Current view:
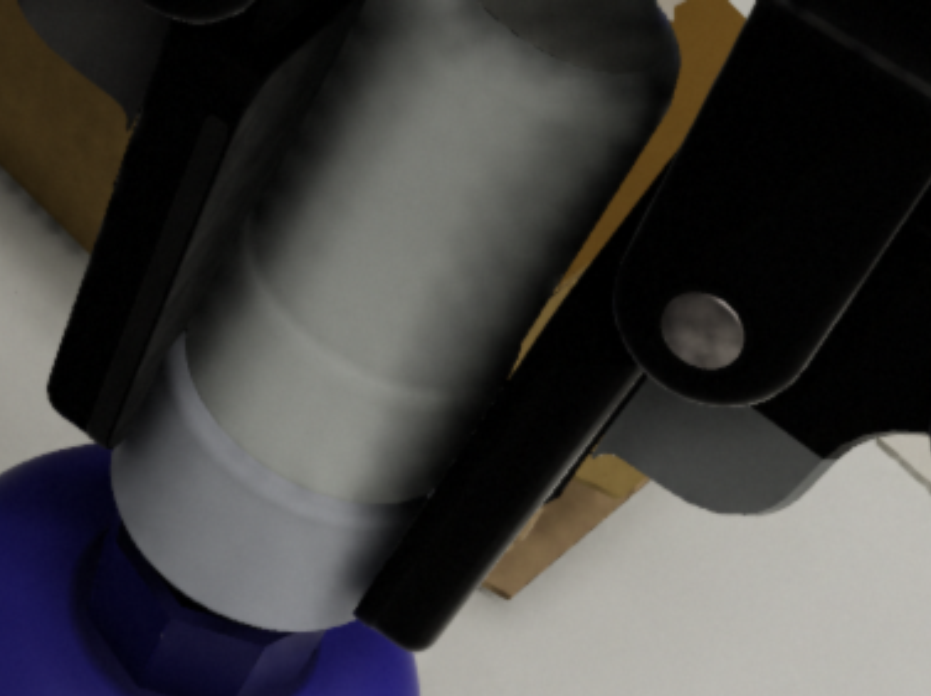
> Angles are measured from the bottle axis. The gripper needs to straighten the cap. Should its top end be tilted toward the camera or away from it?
toward
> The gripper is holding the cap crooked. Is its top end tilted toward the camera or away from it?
away
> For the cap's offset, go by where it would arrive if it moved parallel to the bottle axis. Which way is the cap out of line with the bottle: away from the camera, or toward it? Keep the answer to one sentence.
It is out of line away from the camera.
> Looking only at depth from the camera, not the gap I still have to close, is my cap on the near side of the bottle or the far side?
It's on the far side.
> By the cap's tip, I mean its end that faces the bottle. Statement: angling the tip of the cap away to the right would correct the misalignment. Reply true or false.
true
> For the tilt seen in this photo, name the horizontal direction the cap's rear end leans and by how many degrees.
Right, 2°
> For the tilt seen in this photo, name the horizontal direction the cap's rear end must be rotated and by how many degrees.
Left, 2°
